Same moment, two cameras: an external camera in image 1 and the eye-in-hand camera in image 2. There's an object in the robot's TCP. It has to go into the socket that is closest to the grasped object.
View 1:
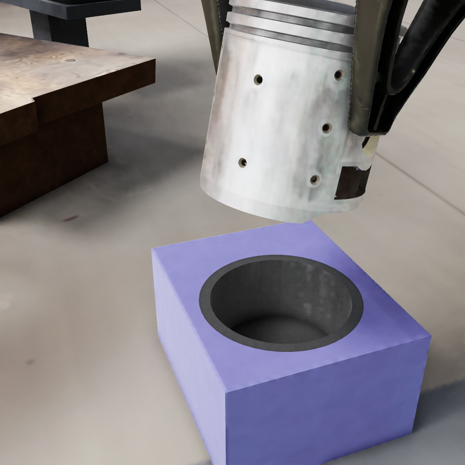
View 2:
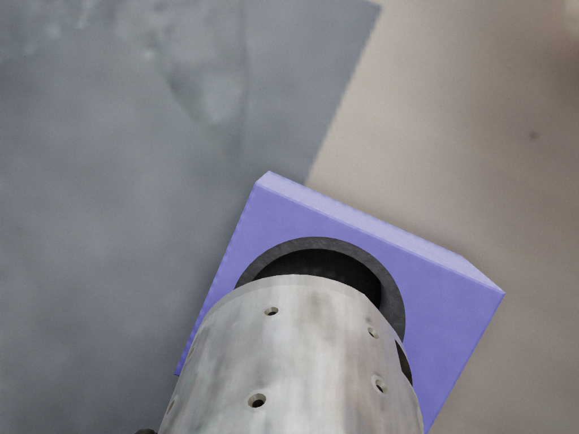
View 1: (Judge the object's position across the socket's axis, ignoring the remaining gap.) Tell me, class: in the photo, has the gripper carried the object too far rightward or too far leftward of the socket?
It has carried it too far leftward.
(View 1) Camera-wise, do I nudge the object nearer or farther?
farther
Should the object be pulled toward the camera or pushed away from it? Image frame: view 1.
pushed
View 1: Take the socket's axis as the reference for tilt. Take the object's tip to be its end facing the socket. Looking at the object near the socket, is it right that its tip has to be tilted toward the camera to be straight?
No
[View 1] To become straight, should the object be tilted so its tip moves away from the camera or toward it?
It should be tilted so its tip moves away from the camera.
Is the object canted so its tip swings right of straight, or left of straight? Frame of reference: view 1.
Left
